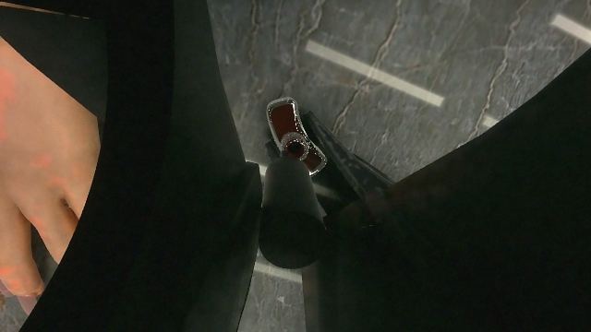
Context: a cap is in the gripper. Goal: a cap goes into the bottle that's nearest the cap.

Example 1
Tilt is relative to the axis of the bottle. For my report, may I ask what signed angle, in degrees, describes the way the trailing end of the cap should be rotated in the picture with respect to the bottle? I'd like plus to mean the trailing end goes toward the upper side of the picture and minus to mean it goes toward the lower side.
+3°
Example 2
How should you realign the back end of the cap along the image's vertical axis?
Tilt it up
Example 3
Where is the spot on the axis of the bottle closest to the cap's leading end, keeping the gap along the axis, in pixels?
[295, 152]
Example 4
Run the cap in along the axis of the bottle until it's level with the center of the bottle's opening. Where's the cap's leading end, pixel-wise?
[284, 151]
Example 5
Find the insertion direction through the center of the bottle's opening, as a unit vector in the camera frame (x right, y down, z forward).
[-0.06, -0.30, 0.95]
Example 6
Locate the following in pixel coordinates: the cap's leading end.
[284, 153]
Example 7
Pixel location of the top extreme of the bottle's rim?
[295, 142]
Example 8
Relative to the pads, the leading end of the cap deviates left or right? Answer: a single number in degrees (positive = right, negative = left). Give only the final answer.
-4
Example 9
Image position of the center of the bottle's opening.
[295, 150]
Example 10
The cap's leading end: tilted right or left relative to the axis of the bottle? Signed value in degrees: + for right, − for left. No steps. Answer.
0
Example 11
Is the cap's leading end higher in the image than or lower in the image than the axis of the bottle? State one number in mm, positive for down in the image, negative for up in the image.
0.4
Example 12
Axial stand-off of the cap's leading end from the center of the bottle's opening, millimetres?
Can't tell exactly from nearly end-on: about 0 to 12 mm. A look from the side would help.
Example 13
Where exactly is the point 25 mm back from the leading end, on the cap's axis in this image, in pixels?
[286, 176]
